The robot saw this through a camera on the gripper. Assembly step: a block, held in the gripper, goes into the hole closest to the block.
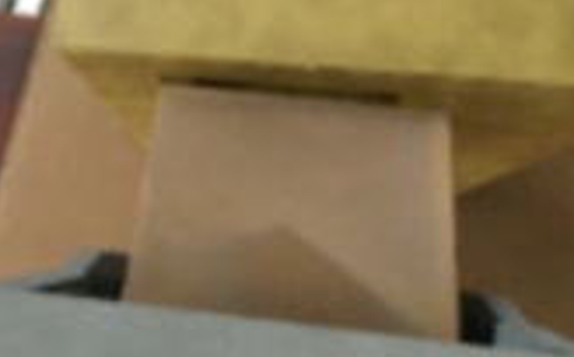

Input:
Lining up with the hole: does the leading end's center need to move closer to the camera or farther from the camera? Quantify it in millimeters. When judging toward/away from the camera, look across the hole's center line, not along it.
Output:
Unclear from this view: somewhere between 2 mm farther and 19 mm farther. A closer look or another angle would help.

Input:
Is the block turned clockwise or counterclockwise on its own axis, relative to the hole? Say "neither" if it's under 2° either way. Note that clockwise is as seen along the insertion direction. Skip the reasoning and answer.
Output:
neither

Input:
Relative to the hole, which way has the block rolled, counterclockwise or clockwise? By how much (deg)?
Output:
0°

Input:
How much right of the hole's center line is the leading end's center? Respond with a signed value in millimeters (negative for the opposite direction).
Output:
0

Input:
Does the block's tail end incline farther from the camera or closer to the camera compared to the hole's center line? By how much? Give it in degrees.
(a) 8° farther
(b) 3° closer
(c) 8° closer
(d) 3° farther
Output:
c

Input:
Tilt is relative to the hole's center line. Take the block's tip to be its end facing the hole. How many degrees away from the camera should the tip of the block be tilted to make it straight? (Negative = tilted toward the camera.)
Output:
-8°

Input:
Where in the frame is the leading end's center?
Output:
(295, 142)

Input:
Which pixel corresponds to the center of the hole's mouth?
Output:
(295, 118)

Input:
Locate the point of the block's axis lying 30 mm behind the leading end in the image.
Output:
(285, 274)

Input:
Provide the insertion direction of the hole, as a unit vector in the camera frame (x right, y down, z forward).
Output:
[0.10, -0.93, 0.35]

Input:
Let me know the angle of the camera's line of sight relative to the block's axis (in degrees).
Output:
71°

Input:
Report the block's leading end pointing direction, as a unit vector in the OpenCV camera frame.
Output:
[0.13, -0.87, 0.47]

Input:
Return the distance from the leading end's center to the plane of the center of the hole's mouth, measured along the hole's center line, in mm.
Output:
7 mm

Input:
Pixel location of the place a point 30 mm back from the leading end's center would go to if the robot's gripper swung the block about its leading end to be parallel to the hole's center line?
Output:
(288, 275)

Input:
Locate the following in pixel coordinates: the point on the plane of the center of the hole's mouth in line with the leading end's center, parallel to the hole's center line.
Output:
(297, 113)

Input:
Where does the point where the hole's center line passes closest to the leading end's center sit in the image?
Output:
(294, 146)
